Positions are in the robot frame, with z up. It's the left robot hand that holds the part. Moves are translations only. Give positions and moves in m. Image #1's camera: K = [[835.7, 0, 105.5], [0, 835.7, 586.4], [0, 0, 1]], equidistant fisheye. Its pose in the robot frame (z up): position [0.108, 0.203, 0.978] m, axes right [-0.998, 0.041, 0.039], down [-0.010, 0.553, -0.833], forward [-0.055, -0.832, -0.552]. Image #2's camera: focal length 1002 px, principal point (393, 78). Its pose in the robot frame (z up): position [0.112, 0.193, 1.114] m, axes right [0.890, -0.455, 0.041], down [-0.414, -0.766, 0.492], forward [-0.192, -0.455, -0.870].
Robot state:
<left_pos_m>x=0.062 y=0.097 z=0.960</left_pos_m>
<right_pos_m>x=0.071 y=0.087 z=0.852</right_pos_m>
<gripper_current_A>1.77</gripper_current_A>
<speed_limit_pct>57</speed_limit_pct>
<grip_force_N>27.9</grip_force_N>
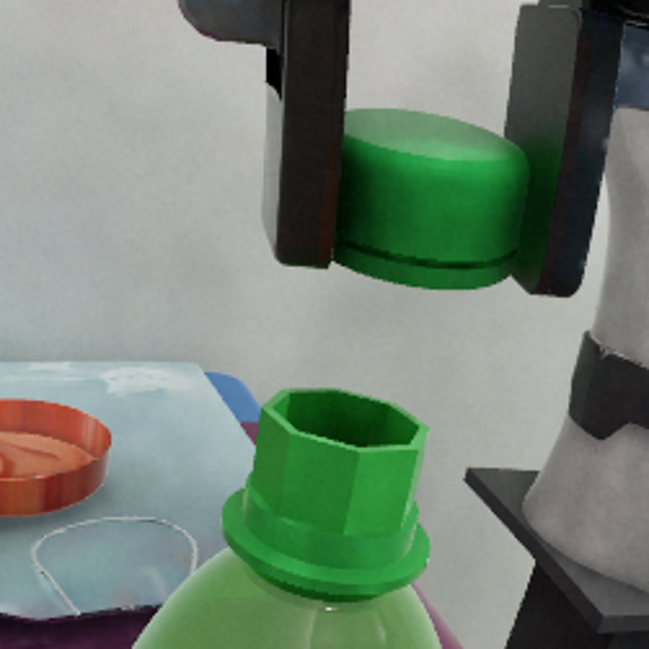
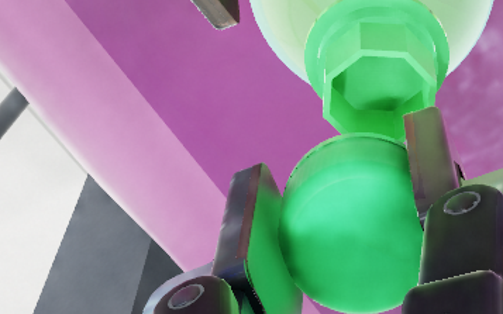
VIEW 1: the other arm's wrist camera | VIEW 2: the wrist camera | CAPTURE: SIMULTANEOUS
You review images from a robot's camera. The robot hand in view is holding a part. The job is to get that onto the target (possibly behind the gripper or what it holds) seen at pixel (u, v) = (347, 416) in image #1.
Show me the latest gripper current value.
1.77 A
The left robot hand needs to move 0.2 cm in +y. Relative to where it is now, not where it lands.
x=0.000 y=0.002 z=0.000
